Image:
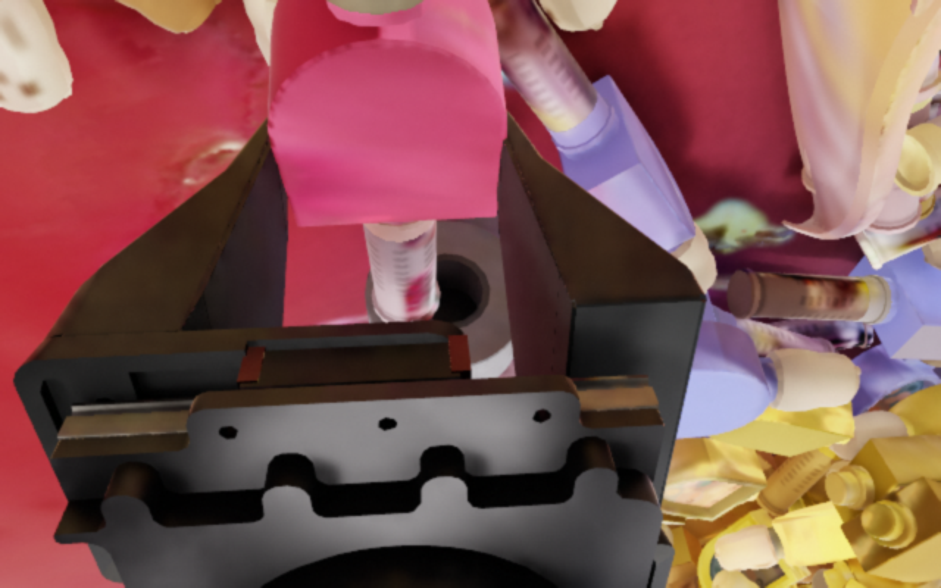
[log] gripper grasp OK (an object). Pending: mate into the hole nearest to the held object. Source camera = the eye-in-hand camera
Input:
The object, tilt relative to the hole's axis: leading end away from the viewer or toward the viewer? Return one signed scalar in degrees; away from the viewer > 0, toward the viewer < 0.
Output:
0

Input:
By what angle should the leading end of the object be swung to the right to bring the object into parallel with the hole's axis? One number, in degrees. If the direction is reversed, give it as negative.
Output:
0

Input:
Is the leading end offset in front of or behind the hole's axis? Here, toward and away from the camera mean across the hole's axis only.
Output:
In front

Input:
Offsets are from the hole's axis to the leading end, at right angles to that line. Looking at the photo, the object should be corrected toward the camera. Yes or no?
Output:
No

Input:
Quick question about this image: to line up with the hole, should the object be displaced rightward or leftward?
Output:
It should be displaced rightward.
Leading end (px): (406, 298)
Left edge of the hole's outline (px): (412, 291)
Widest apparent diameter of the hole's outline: 70 px
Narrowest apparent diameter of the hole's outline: 62 px
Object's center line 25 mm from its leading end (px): (403, 264)
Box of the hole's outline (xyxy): [413, 260, 482, 322]
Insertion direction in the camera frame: [-0.05, 0.43, 0.90]
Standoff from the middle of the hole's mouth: 1.2 mm
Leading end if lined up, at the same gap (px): (447, 289)
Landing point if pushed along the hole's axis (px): (406, 299)
